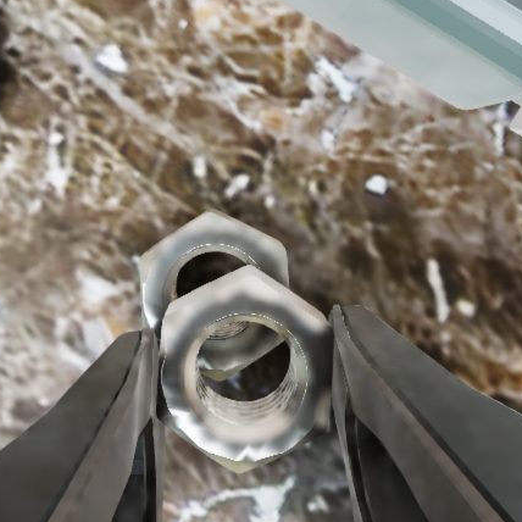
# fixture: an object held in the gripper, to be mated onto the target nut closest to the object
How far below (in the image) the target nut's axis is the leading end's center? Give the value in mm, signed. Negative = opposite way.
+7.7

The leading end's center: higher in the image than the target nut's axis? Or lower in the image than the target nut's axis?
Lower

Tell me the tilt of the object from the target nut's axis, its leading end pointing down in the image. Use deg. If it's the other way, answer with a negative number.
0

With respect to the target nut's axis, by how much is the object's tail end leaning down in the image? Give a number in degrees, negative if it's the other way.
0

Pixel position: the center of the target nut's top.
(214, 297)

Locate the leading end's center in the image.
(243, 352)

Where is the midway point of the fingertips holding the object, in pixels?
(243, 361)

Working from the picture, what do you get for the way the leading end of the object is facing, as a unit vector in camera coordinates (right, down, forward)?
[0.02, 0.04, 1.00]

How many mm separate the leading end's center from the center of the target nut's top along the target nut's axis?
Unclear when looking along the axis: roughly 1 to 13 mm. A side view would settle it.

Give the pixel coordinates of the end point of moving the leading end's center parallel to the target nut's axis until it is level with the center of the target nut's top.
(243, 346)
